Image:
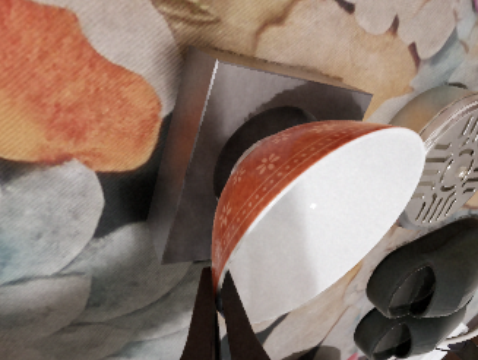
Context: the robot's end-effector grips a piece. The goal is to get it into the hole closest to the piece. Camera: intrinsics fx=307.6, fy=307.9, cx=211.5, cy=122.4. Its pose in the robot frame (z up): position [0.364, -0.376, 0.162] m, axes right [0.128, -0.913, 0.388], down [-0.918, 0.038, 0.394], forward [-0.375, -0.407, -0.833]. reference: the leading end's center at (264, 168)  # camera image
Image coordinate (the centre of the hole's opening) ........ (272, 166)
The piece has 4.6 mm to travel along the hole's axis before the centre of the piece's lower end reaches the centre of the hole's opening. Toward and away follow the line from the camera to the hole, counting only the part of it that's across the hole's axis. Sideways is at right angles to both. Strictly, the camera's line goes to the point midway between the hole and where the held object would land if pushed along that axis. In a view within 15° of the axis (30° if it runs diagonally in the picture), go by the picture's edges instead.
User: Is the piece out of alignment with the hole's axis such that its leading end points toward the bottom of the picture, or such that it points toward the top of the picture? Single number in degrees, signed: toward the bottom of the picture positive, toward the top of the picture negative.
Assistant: -2

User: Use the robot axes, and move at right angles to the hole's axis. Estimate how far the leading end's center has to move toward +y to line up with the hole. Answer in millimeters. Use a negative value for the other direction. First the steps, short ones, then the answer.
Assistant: Move toward the bottom of the picture ≈ -3.9 mm, along [-0.76, 0.65, 0.00]
Move further from the camera ≈ 7.9 mm, along [-0.65, -0.76, 0.00]
y: -3.9 × 0.65 + 7.9 × -0.76 = -8.5 mm
=> -8.5

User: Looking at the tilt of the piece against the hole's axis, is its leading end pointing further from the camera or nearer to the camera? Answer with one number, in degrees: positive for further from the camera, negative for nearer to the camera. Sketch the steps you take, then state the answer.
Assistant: Leading end at (264, 168)
30 mm back along its center line: (301, 207)
If it were straight, that would be at (298, 202)
The difference has a component of 6.4 px further from the camera
At about 1.31 px/mm, that's 6.4 / 1.31 = 4.9 mm
Its tail end leans asin(4.9 / 30) = 9° that way, so its leading end points nearer to the camera
=> -9

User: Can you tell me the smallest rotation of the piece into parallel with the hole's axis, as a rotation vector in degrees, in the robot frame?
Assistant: [-6, 8, 0]

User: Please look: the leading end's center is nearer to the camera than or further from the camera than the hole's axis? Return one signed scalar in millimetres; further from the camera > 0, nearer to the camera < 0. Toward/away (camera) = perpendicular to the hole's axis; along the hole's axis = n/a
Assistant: -7.9

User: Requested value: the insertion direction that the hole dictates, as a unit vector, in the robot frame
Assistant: [0.00, 0.00, -1.00]

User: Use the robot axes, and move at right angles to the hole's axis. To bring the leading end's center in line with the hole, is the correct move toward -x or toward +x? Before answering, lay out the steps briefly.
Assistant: Move toward the bottom of the picture ≈ -3.9 mm, along [-0.76, 0.65, 0.00]
Move further from the camera ≈ 7.9 mm, along [-0.65, -0.76, 0.00]
x: -3.9 × -0.76 + 7.9 × -0.65 = -2.2 mm
=> -x
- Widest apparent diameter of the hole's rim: 129 px
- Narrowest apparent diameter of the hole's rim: 91 px
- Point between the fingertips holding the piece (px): (215, 273)
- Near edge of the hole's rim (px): (235, 130)
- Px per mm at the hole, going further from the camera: 1.2
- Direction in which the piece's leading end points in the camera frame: [-0.46, -0.51, 0.73]
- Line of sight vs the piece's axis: 56°
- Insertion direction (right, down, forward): [-0.39, -0.39, 0.83]
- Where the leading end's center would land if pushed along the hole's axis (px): (260, 164)
